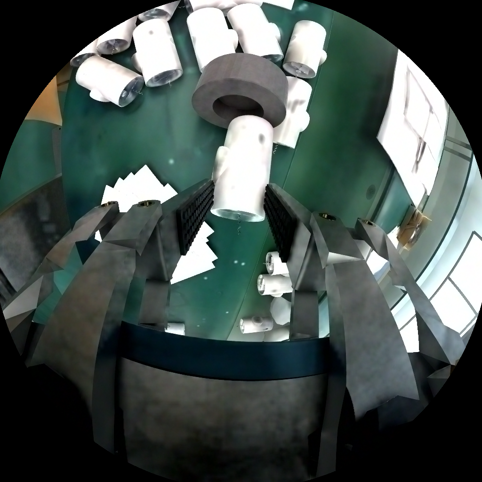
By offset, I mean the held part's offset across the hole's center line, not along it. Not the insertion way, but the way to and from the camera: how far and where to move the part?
22.6 mm closer to the camera
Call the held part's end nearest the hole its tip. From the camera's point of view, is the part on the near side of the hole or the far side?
The far side.
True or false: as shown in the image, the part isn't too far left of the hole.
True
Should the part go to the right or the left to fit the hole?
It should go to the left.
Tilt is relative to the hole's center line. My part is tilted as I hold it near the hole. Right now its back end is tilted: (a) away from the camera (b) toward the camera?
b
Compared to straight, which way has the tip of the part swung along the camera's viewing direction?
Away from the camera
